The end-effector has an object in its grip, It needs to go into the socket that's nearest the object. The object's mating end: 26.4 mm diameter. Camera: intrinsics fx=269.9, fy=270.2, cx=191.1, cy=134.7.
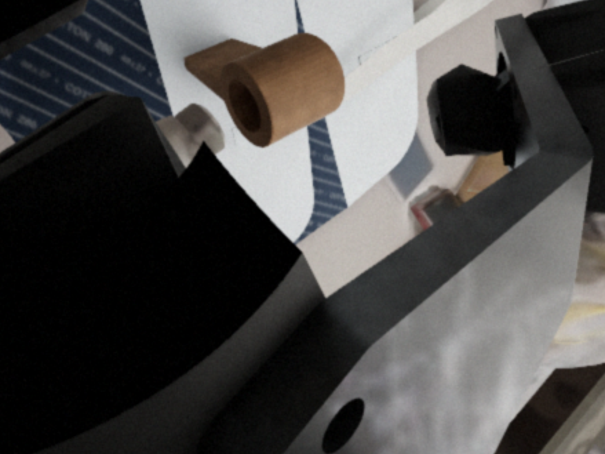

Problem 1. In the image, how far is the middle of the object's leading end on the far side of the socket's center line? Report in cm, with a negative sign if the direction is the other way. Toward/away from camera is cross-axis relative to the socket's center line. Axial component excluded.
-1.78

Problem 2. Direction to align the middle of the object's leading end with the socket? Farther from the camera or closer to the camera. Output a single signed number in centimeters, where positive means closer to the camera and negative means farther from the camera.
-1.78

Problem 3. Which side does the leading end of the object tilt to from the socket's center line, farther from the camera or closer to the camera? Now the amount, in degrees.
1° farther
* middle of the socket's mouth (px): (243,106)
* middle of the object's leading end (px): (210,124)
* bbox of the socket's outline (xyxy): [228, 79, 260, 132]
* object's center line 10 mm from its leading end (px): (191,137)
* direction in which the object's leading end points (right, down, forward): [0.80, -0.57, 0.22]
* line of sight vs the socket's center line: 66°
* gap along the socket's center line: 2.41 cm
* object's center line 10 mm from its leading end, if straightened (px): (188,134)
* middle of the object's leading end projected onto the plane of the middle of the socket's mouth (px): (260,100)
